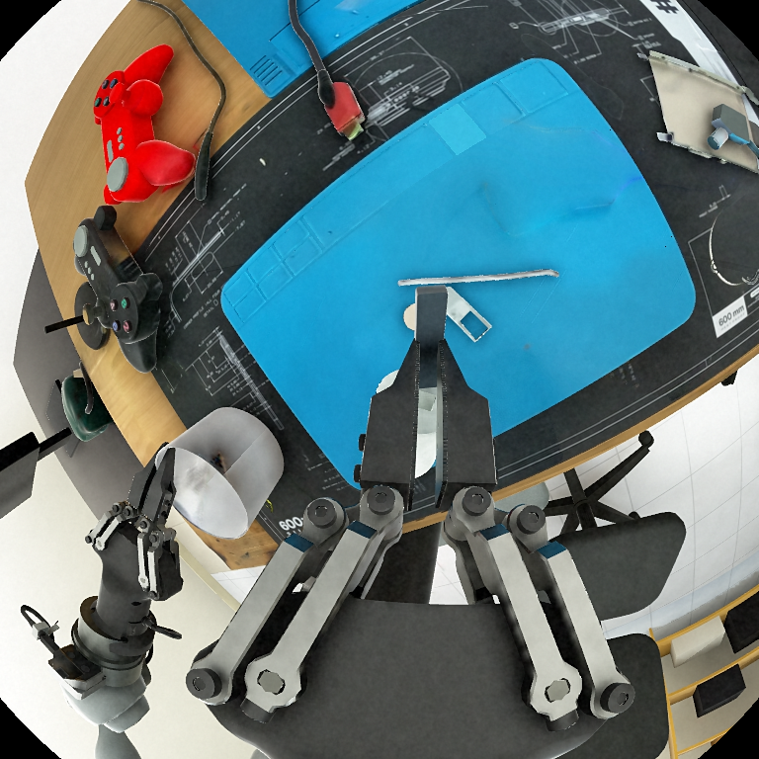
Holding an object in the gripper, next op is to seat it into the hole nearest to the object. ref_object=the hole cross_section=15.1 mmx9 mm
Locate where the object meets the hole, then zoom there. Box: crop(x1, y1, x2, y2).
crop(370, 310, 510, 450)
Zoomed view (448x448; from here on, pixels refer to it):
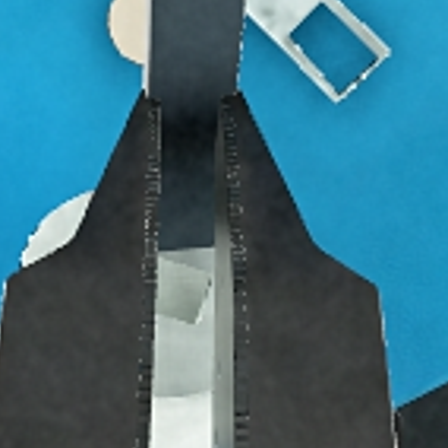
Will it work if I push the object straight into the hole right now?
Not yet. Swing the object's back end 6.8 deg to the right and 3.0 deg further from the camera, pivoting on its leading end. Turn it 20.7 deg clockwise, as seen from its back end. Move the object 1.9 mm to the left and 3.6 mm nearer to the camera. Then slide it straight in.
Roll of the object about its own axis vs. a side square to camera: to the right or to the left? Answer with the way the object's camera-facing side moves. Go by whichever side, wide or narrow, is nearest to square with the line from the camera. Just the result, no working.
right
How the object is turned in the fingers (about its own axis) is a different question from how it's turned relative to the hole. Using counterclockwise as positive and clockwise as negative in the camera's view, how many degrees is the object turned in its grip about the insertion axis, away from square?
+8.3°
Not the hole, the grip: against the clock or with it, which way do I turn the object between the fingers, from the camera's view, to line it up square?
with
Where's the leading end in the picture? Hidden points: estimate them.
(178, 238)
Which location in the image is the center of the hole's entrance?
(151, 283)
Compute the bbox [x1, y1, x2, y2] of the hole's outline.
[88, 242, 213, 326]
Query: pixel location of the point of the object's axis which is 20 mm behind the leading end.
(185, 134)
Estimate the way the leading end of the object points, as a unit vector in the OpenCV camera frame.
[0.06, 0.61, 0.79]
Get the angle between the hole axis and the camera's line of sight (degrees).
37.0 deg
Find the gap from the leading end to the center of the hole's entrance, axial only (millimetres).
6.0 mm
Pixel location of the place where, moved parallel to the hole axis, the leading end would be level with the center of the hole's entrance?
(171, 266)
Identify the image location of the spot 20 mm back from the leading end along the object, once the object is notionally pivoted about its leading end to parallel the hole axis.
(207, 133)
